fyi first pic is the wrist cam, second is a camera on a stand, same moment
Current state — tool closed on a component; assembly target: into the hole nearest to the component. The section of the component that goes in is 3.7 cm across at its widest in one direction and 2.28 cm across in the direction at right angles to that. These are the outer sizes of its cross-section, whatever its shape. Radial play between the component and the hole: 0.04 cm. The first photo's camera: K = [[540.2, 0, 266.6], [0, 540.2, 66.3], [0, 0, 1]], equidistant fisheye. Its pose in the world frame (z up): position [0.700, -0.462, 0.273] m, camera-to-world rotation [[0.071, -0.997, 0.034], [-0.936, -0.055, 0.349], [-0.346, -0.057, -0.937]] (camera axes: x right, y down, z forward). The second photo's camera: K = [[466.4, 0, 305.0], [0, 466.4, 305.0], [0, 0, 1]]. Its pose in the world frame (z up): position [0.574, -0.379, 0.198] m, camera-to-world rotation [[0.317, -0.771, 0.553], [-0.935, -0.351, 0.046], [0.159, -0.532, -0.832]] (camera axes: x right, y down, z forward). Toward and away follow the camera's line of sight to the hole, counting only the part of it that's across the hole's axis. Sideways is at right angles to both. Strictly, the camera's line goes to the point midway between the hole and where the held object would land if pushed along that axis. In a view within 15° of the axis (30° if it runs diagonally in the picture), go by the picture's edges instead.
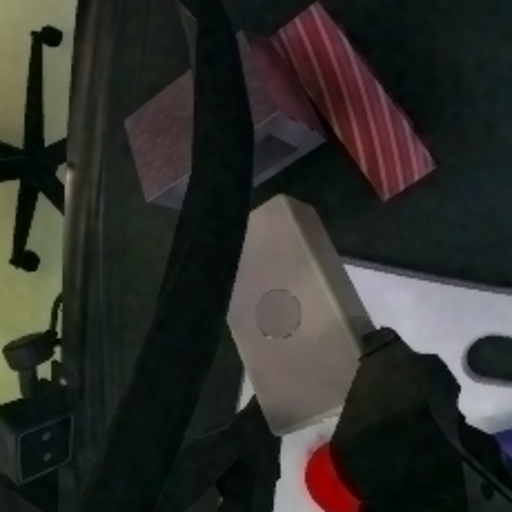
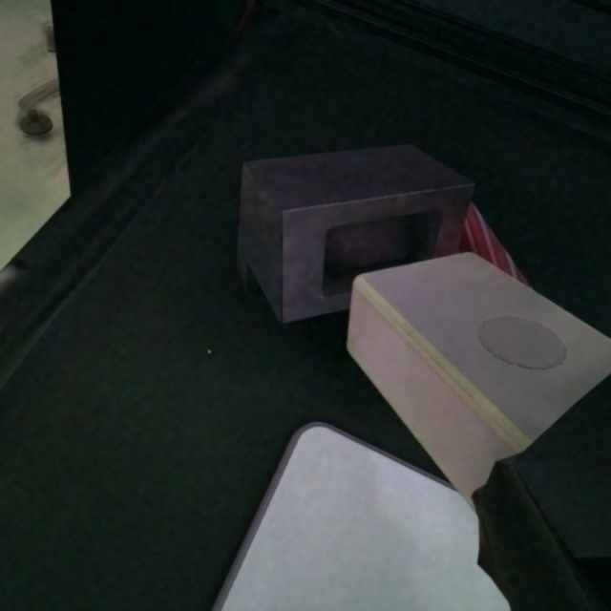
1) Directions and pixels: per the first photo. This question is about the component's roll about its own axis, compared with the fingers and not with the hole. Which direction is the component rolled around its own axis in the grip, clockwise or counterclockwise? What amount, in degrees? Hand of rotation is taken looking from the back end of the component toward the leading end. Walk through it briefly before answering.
Across its leading end, its midline runs from [217, 247] to [297, 197]
Square in the fingers, that would run from [218, 247] to [297, 197]
So it's rolled about 1° clockwise
So: Clockwise, 1 deg
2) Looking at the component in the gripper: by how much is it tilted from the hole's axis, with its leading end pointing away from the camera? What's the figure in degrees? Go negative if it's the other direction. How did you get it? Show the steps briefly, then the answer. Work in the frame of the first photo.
If it were straight, the component would be seen about 70° from end-on
It's seen about 67° from end-on
Its back end leans 70 - 67 = 3° toward the camera, so its leading end points away from the camera
So: +3
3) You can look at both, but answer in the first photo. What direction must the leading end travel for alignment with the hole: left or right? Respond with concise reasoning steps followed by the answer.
Leading end at [256, 223], hole at [242, 168]
Gap along the axis ≈ 20.3 mm
Pushed straight in, it lands at [236, 174]
Its miss has a component of 7.3 px left
Scale that way ≈ 2.77 px/mm
Offset = 7.3 / 2.77 = 2.6 mm
So: Right
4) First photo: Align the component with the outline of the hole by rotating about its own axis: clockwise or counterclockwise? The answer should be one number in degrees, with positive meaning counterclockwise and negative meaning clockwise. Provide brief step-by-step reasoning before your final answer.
Across its leading end, its midline runs from [217, 247] to [297, 197]
Matched to the hole, that would run from [218, 247] to [296, 196]
So it's rolled about 1° clockwise
So: +1
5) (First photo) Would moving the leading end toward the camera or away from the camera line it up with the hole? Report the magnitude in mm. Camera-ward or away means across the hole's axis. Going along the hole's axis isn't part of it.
Toward, 2.6 mm
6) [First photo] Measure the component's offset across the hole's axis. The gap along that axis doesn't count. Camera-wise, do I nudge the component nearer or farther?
nearer
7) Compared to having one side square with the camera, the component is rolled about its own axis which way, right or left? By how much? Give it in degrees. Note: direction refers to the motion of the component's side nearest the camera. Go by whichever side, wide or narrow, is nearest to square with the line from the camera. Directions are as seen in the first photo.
Left, 25 deg
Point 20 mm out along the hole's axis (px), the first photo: [262, 217]
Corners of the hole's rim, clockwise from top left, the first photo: [183, 188], [266, 132], [299, 148], [221, 199]
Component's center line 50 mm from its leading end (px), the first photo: [312, 355]
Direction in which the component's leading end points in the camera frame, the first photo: [-0.35, -0.70, 0.62]
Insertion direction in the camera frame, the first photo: [-0.36, -0.74, 0.57]
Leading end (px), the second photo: [407, 297]
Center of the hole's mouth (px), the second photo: [382, 253]
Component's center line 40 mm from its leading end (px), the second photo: [519, 400]
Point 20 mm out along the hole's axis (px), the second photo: [418, 290]
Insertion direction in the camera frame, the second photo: [-0.36, -0.57, 0.74]
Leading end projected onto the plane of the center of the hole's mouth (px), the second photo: [371, 259]
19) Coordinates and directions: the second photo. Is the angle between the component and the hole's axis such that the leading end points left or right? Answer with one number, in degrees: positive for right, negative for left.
-4
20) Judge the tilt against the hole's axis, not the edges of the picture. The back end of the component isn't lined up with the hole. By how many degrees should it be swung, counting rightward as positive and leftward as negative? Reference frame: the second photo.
-4°
